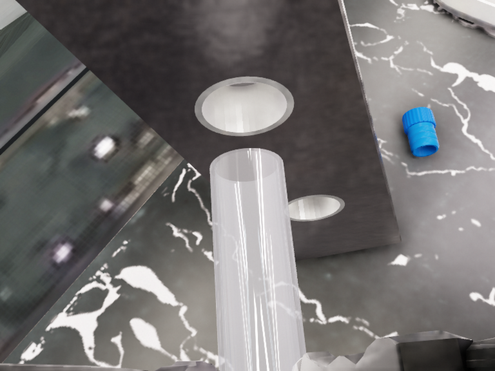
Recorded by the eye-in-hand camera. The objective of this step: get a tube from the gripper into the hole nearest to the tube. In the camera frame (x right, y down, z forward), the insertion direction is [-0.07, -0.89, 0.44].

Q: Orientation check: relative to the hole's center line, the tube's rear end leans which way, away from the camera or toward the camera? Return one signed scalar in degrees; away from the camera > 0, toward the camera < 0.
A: -0.1
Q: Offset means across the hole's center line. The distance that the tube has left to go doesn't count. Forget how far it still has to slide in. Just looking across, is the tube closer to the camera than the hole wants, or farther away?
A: closer
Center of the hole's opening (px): [244, 109]
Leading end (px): [246, 167]
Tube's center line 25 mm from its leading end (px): [259, 321]
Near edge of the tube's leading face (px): [244, 148]
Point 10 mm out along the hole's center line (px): [248, 154]
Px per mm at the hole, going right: 5.2
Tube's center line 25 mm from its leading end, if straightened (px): [259, 321]
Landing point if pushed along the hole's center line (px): [240, 92]
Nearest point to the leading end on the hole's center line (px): [250, 181]
